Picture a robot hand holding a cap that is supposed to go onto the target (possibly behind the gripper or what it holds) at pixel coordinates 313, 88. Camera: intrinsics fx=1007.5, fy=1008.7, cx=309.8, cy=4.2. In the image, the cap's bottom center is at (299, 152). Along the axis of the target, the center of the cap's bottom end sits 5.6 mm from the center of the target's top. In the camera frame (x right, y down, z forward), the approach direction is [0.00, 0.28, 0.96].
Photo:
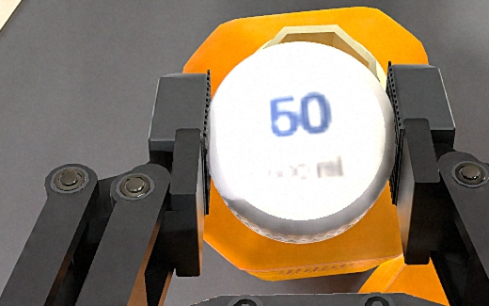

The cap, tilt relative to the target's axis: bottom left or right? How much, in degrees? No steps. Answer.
left, 1 degree
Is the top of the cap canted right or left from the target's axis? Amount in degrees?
right, 1 degree
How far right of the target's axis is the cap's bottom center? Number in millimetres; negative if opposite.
-2.5
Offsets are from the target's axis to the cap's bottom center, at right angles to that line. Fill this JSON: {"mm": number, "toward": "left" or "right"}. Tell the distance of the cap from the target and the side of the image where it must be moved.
{"mm": 2.5, "toward": "right"}
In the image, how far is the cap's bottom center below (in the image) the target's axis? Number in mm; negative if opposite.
13.1
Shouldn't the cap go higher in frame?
Yes
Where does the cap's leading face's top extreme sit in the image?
(300, 65)
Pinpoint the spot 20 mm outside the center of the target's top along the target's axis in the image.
(314, 64)
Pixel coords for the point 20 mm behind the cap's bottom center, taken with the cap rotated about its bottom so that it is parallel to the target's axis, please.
(299, 135)
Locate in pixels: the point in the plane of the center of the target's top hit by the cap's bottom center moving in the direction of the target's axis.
(299, 156)
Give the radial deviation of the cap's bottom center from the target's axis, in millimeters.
13.3 mm
